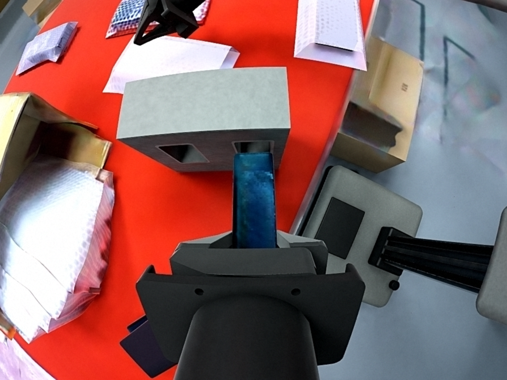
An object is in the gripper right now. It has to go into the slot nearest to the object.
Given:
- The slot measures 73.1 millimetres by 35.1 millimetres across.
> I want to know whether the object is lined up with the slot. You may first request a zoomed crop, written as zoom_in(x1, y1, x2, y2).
zoom_in(180, 80, 370, 270)
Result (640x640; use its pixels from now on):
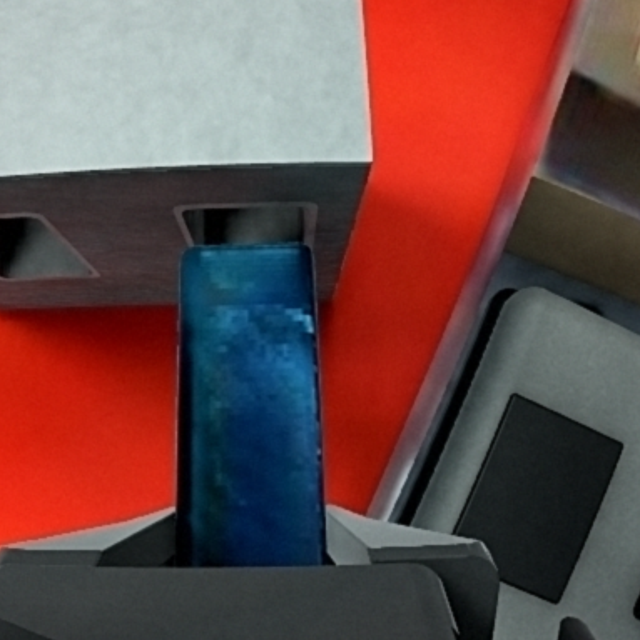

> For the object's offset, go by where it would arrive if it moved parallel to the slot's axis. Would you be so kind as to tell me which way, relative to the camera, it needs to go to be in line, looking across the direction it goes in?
Away from the camera

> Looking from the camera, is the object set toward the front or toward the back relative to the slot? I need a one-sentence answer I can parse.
It is set toward the front.

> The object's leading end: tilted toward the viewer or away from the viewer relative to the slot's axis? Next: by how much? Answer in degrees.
away, 15°

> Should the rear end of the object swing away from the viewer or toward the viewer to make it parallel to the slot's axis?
away

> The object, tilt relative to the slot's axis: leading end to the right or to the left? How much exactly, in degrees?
0°

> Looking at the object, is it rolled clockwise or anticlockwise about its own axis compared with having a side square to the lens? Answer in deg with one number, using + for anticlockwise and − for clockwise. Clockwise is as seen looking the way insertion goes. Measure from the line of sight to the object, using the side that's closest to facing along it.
+2

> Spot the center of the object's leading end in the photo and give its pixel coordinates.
[251, 300]

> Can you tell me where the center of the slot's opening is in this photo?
[250, 243]

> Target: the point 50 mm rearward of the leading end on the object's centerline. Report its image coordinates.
[254, 468]

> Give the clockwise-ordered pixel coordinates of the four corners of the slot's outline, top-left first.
[179, 209], [310, 206], [304, 269], [205, 271]

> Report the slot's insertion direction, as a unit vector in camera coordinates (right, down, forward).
[-0.01, -0.99, 0.11]

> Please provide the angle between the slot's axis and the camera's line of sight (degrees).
75°

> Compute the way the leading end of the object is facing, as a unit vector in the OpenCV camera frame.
[-0.01, -0.93, 0.36]

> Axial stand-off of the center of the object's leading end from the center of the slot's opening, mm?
20.6 mm

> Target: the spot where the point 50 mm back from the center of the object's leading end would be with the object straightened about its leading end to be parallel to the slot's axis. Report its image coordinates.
[253, 473]

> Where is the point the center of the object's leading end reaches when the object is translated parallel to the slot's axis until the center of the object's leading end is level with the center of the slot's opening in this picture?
[250, 232]
